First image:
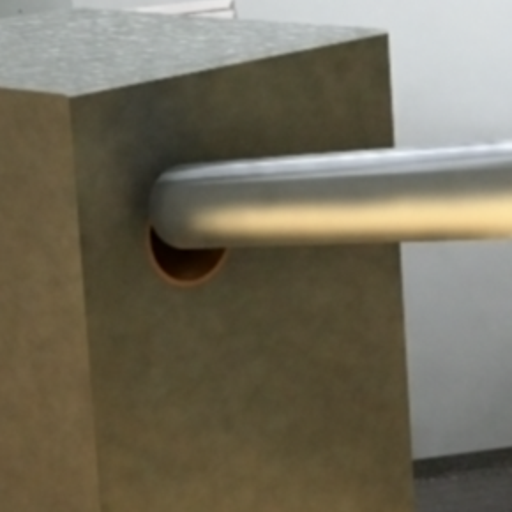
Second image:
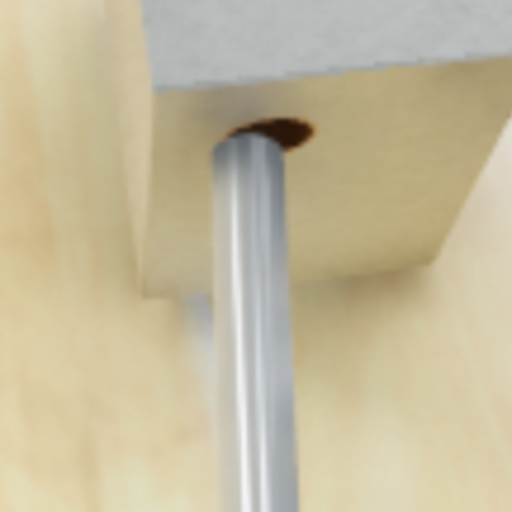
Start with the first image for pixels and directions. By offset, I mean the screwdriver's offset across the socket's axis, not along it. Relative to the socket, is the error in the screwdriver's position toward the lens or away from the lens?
Toward the lens
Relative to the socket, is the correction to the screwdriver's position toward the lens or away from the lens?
Away from the lens
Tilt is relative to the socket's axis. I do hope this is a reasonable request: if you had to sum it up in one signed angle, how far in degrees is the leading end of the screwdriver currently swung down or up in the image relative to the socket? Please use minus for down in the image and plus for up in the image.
-6°
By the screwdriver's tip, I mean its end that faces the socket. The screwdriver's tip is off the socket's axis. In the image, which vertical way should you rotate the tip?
Up
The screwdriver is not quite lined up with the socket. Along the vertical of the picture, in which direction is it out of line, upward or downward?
Upward
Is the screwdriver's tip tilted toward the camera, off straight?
No.
